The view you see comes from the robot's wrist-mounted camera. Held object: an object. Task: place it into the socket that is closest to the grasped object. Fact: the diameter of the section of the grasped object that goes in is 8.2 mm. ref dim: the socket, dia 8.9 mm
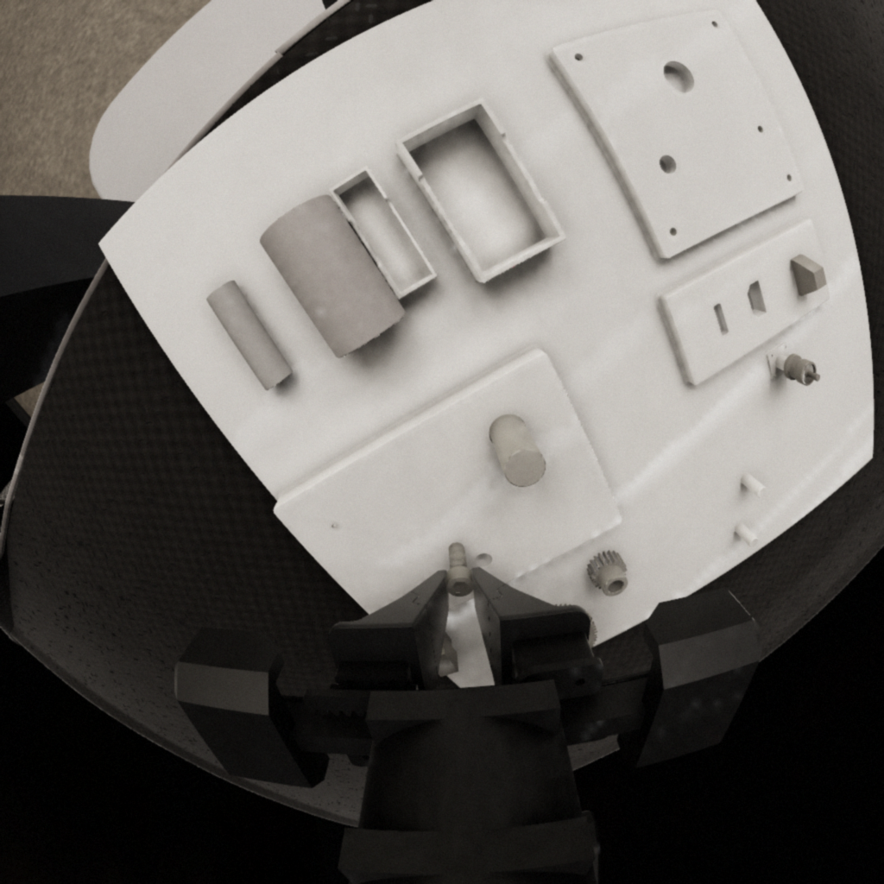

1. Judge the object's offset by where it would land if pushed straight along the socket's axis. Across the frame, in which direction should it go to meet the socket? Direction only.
right

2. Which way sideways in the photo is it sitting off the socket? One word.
left

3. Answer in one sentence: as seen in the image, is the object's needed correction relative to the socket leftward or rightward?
Its needed correction is rightward.

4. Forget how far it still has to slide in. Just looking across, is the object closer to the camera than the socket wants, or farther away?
closer
